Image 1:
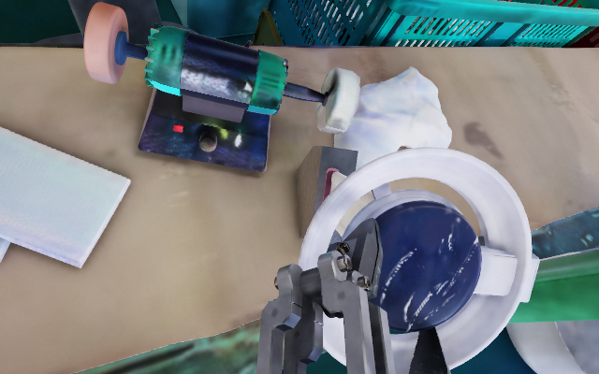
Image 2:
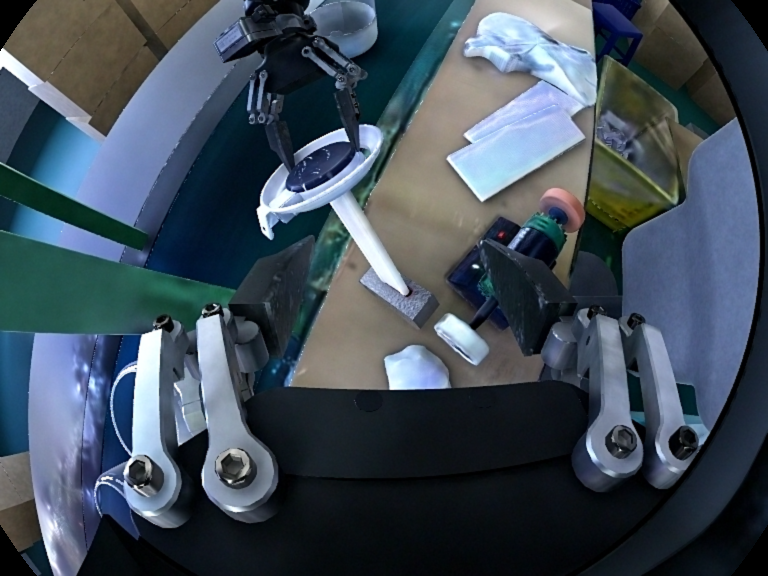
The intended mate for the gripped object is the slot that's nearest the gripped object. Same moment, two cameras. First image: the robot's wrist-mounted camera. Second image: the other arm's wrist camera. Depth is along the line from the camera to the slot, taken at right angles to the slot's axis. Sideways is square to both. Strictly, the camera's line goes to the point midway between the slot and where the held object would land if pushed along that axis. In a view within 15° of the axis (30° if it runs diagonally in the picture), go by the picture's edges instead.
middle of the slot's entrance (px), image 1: (329, 195)
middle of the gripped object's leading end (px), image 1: (333, 195)
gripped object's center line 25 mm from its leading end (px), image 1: (338, 200)
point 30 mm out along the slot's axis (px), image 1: (339, 200)
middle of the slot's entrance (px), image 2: (396, 284)
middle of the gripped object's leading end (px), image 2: (394, 285)
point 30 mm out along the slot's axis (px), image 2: (387, 273)
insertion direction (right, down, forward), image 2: [0.40, 0.46, 0.79]
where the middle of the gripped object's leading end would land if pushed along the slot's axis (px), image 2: (395, 286)
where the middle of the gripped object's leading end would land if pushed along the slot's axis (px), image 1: (332, 195)
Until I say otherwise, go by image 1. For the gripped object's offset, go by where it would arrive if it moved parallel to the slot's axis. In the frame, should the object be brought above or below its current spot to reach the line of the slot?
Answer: Below
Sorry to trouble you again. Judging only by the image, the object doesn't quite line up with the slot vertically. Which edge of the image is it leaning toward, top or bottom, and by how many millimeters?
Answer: Top, 1.8 mm
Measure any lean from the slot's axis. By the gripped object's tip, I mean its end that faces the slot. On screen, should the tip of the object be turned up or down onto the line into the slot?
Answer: down
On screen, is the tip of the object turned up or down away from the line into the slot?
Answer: up
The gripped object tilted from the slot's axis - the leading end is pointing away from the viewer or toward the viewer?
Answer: away
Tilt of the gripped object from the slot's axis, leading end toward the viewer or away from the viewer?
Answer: away
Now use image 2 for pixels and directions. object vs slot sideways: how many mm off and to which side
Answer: 2.4 mm, left
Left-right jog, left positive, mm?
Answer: -2.4 mm
